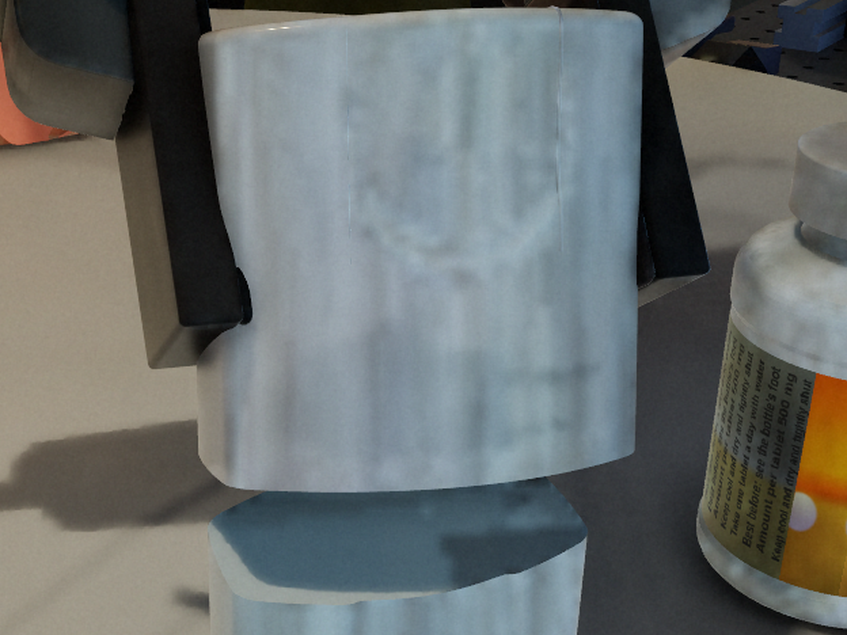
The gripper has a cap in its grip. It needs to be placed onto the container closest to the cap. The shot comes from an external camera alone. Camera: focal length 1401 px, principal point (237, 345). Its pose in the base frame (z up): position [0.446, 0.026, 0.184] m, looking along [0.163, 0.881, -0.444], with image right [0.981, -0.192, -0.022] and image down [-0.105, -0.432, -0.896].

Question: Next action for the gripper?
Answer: Tilt the cap's top 3° right and 16° to the near side, pivoting on its bottom. Move the cap 1.7 mm left and 3.7 mm to the near side. Then guide it straight on.

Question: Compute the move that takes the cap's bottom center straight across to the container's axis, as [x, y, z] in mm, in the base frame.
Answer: [-2.7, -3.0, 0.0]

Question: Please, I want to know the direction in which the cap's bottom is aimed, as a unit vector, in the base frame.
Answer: [-0.03, -0.28, -0.96]

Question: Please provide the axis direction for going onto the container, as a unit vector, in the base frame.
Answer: [0.00, 0.00, -1.00]

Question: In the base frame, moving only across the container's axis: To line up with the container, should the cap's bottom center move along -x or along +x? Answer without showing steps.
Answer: -x
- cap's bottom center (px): (413, 453)
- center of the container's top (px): (395, 524)
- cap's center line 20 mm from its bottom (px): (409, 267)
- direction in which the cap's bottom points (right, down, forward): [0.04, 0.98, 0.17]
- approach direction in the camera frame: [0.02, 0.90, 0.44]
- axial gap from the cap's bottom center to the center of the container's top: 6.7 mm
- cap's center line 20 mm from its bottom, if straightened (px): (420, 282)
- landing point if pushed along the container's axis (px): (411, 506)
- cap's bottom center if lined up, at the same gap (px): (397, 471)
